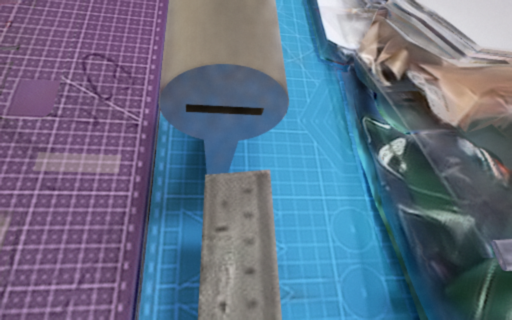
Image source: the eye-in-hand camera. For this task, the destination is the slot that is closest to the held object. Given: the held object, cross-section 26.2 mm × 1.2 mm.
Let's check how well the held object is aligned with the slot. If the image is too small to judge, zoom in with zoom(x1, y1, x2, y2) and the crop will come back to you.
zoom(70, 30, 360, 320)
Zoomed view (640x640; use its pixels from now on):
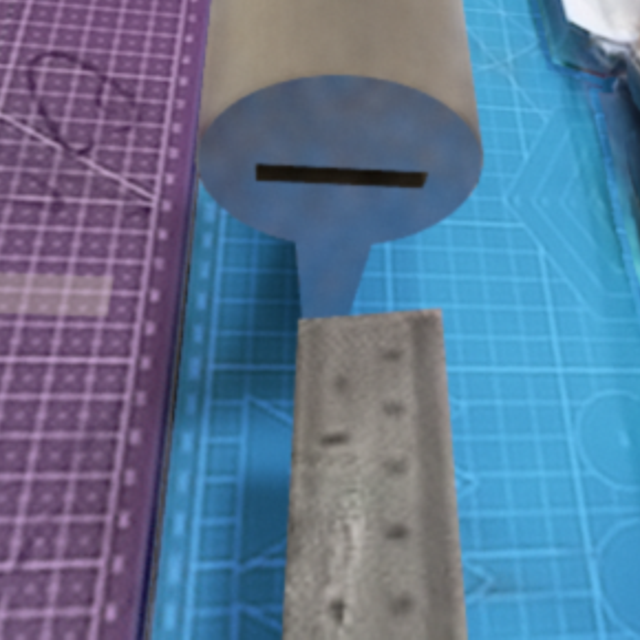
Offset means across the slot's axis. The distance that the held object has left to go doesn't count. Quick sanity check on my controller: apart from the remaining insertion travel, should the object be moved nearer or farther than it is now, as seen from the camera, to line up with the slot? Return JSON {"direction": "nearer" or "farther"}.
{"direction": "nearer"}
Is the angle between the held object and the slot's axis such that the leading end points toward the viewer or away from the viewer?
away
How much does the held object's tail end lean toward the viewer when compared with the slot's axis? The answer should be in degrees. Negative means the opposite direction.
5
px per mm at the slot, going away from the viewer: 3.4
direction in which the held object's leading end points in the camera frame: [-0.04, -0.85, 0.53]
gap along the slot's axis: 0.0202 m
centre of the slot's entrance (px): (342, 176)
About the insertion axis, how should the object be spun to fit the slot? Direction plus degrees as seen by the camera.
CW 14°
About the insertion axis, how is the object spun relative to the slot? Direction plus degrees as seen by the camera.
CCW 14°
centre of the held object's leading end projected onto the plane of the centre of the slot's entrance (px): (366, 221)
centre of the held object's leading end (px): (369, 315)
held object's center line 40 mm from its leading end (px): (373, 546)
